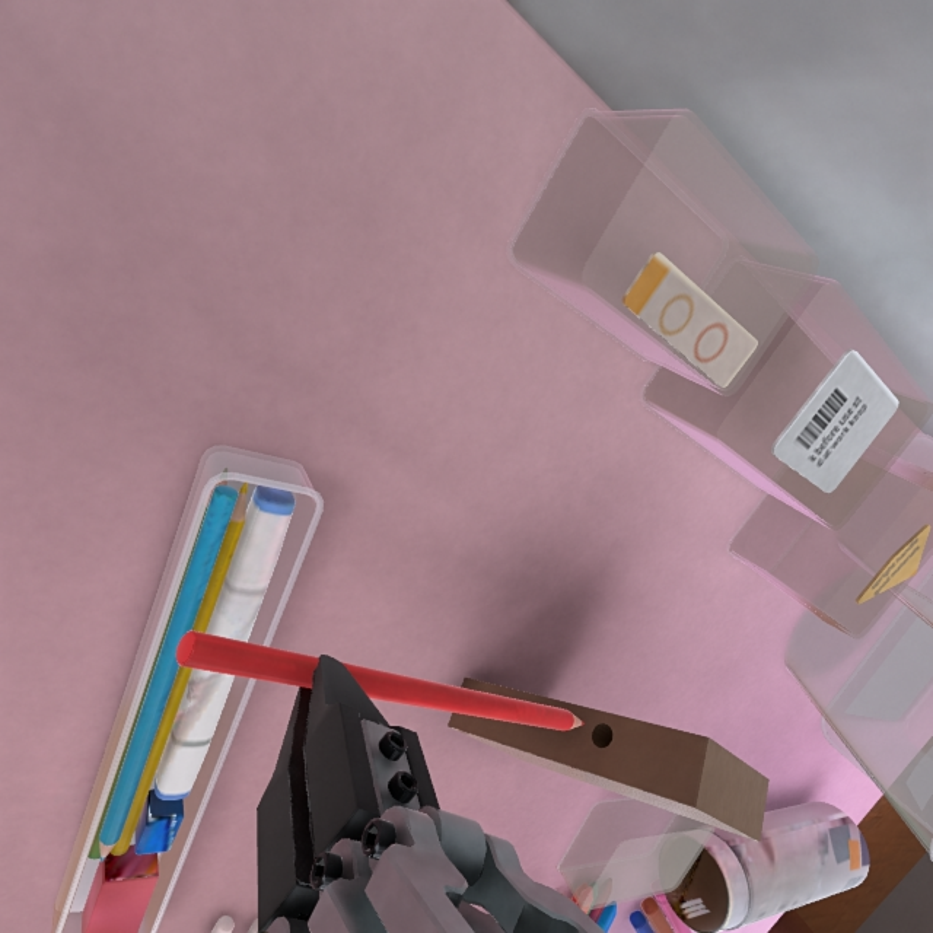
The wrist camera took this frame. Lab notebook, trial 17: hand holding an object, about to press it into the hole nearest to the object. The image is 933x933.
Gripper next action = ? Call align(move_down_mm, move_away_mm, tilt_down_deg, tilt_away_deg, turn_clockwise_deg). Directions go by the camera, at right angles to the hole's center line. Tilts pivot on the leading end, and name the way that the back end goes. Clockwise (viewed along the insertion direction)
align(0.4, -5.3, -9, 5, 0)
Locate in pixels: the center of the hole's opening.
(602, 735)
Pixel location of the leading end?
(583, 723)
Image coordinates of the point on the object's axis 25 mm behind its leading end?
(548, 716)
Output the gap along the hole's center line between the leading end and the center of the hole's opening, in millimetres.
7
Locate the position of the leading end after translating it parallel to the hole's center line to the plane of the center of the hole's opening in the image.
(592, 728)
